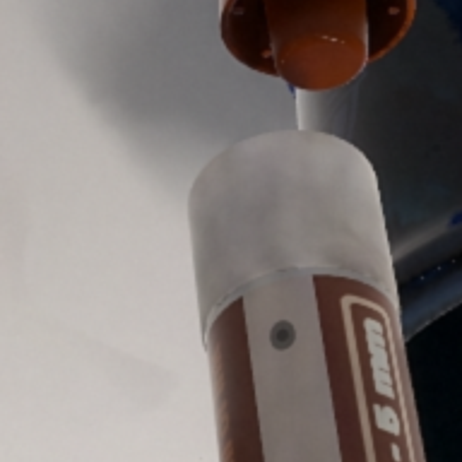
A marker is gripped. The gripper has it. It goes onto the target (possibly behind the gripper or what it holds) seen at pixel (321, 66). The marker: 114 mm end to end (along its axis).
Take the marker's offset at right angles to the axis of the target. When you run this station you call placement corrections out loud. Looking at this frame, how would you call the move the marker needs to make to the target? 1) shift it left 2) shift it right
2
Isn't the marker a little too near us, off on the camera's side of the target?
No
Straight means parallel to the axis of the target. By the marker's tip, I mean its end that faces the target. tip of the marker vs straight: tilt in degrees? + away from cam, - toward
+7.9°
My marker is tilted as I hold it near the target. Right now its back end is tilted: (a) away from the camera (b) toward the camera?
b
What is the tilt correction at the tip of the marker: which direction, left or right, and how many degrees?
Right, 2.7°
